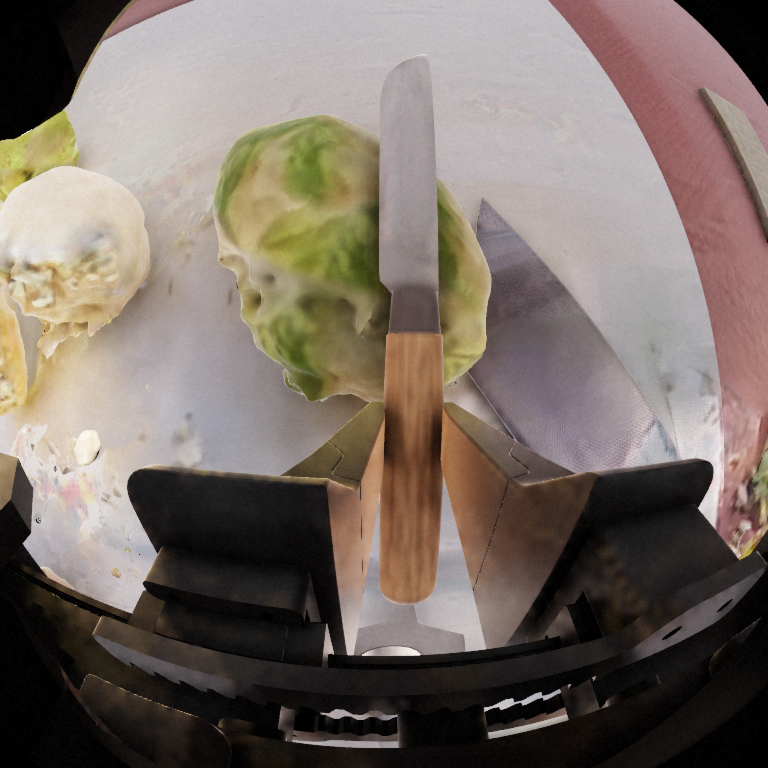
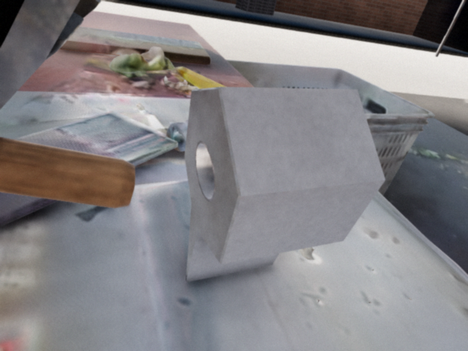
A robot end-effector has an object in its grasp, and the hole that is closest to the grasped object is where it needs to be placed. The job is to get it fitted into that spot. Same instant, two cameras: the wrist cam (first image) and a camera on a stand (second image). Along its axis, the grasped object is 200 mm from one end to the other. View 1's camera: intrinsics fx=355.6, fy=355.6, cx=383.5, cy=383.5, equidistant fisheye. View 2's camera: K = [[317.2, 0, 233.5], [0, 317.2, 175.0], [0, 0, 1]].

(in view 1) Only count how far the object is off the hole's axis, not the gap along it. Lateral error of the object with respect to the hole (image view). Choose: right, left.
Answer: Right
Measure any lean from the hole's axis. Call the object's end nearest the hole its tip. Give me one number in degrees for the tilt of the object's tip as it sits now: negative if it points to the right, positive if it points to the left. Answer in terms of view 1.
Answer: +5°
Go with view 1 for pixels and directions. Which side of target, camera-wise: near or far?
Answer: Far.
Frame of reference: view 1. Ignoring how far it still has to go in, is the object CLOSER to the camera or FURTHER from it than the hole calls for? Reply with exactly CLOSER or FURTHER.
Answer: FURTHER
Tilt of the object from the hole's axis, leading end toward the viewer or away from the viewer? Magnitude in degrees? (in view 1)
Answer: 15° away
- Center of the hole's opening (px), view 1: (389, 659)
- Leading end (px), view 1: (407, 595)
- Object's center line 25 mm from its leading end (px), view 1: (409, 543)
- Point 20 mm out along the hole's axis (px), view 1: (384, 618)
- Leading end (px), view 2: (134, 185)
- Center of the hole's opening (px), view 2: (204, 170)
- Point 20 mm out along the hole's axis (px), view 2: (147, 175)
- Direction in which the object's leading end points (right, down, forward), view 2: [0.89, 0.18, 0.41]
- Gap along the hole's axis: 23.7 mm
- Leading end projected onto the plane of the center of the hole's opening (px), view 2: (196, 180)
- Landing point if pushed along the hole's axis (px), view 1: (411, 643)
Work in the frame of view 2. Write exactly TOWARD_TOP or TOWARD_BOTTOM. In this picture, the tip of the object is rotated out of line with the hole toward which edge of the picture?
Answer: TOWARD_BOTTOM
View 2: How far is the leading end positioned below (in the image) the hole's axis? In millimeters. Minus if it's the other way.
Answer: +3.3
